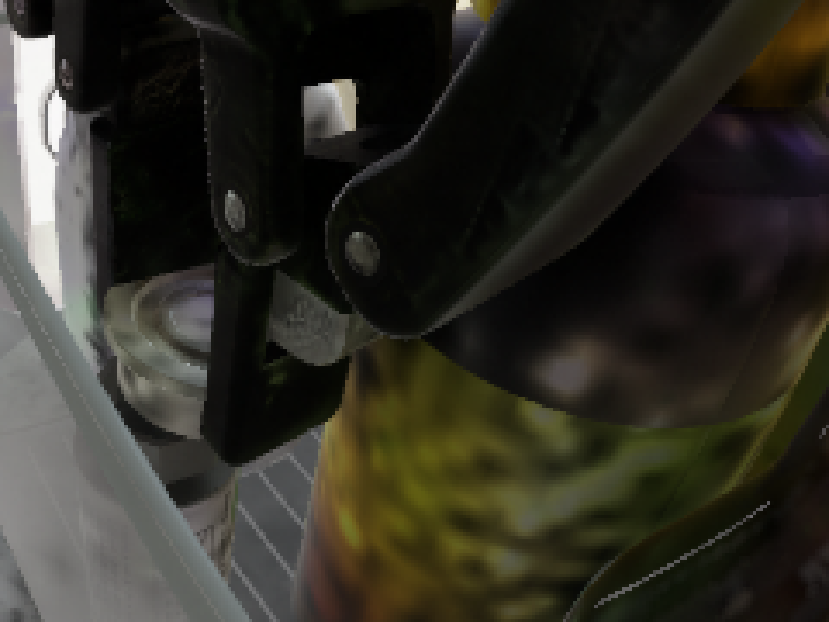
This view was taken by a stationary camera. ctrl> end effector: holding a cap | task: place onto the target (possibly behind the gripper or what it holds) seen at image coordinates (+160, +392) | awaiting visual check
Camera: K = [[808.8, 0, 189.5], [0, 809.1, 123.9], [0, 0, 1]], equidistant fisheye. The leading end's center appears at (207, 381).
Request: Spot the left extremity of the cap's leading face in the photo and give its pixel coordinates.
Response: (117, 369)

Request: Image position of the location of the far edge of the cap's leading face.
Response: (206, 328)

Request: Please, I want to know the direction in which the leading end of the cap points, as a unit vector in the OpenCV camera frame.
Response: [-0.15, 0.92, 0.37]

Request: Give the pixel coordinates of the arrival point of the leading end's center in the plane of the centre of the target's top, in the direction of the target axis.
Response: (206, 390)

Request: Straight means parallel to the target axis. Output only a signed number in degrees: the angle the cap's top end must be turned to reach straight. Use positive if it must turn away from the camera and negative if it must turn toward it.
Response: -3.3

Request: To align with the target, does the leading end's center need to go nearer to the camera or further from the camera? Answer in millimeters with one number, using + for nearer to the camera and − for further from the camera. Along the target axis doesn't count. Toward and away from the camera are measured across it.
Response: 0.8

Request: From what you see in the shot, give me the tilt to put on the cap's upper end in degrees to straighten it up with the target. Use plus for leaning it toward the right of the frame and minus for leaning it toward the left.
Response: -7.0°

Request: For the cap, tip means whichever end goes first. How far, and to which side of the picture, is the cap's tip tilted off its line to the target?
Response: 7.0° to the left
